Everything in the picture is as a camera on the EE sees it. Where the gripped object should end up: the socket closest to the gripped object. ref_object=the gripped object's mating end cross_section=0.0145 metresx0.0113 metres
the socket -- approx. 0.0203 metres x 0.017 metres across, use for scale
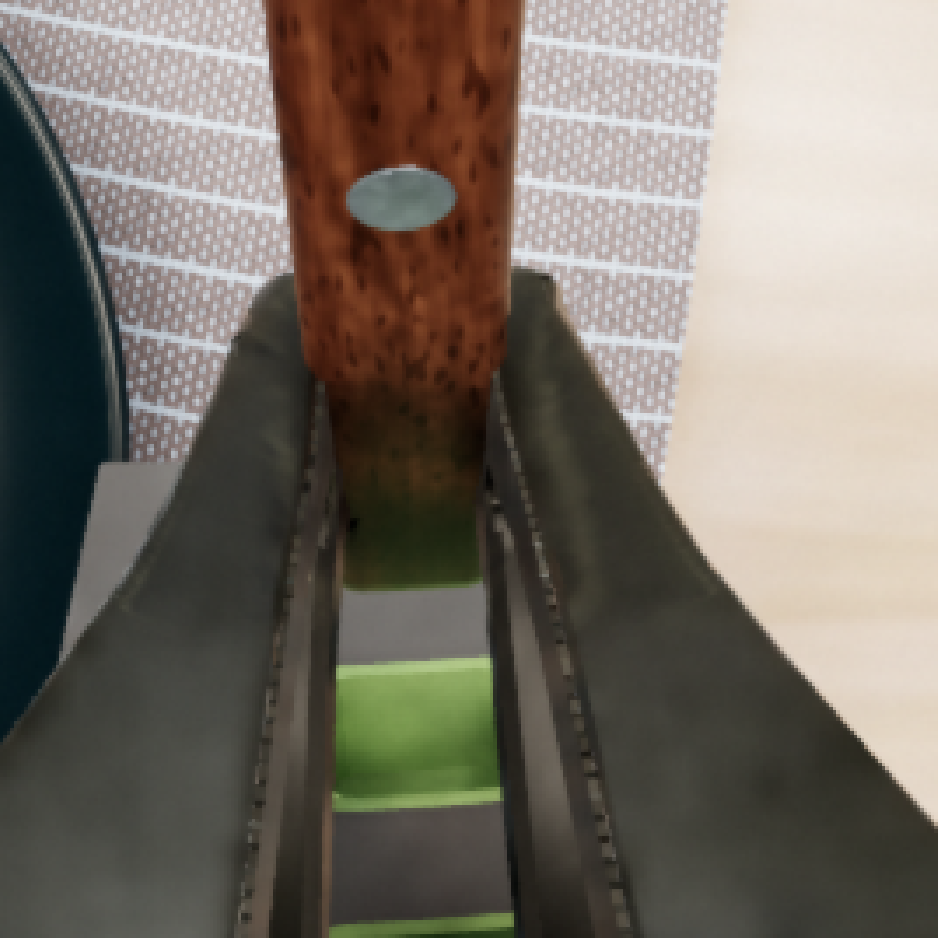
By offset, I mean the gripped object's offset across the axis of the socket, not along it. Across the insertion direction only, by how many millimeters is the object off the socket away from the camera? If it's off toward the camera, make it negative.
+2 mm

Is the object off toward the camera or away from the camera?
away from the camera

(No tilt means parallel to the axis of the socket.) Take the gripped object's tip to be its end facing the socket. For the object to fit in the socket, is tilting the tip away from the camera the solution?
No

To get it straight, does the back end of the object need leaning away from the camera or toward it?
Away from the camera
